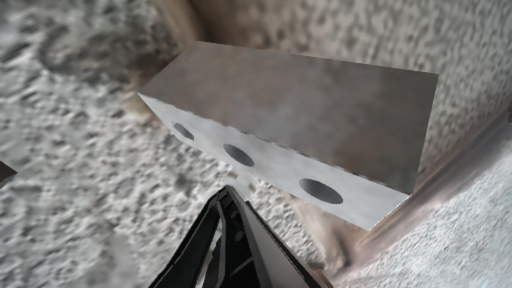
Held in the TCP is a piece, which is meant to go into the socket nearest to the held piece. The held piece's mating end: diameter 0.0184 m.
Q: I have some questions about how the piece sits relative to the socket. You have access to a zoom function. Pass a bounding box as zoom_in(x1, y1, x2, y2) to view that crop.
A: zoom_in(210, 130, 310, 230)
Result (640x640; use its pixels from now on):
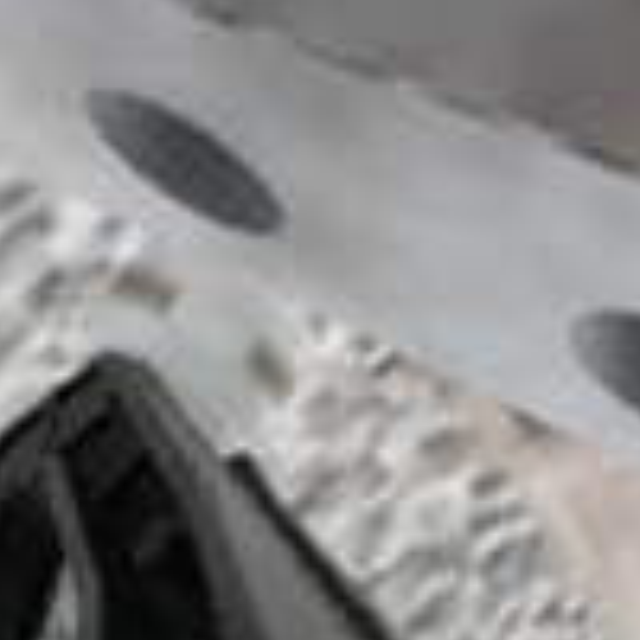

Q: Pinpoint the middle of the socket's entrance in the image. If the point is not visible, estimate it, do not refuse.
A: (182, 164)

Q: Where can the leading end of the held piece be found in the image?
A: (233, 284)

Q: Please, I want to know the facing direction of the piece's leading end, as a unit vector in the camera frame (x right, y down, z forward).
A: [0.50, -0.77, 0.39]

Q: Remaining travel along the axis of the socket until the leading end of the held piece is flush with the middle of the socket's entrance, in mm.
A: 5.6 mm

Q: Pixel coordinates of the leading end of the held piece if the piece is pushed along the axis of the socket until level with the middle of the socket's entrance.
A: (267, 231)

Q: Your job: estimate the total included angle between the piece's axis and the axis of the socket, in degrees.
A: 1°

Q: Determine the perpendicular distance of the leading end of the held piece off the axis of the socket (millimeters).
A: 9.6 mm
